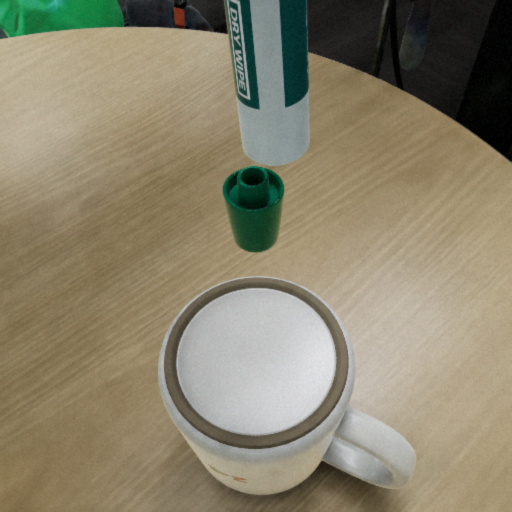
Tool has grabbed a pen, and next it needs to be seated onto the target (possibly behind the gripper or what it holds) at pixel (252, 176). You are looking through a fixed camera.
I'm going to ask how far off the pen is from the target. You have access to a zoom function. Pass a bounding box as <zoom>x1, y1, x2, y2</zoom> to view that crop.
<zoom>150, 20, 350, 220</zoom>
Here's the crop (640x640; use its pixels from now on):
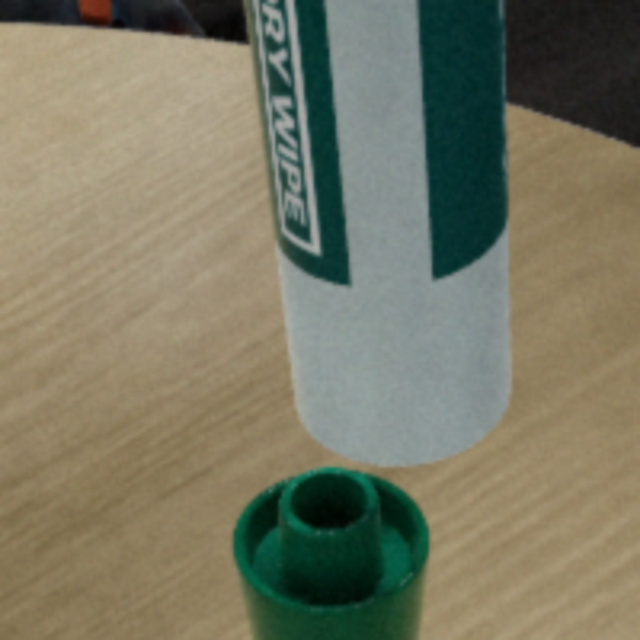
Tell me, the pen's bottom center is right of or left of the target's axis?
Right
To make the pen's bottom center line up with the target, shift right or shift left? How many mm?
6.9 mm left
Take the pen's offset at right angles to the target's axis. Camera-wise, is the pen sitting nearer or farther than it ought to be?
nearer
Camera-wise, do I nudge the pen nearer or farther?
farther
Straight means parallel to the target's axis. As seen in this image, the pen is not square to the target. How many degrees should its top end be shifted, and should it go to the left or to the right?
3 degrees, to the right
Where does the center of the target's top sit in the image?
(328, 500)
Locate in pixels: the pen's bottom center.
(403, 395)
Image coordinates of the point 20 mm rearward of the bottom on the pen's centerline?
(387, 190)
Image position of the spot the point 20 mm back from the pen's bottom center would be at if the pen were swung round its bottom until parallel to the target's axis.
(401, 194)
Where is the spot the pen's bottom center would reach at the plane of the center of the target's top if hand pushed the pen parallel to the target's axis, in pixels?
(403, 514)
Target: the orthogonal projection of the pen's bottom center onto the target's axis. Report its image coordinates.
(321, 381)
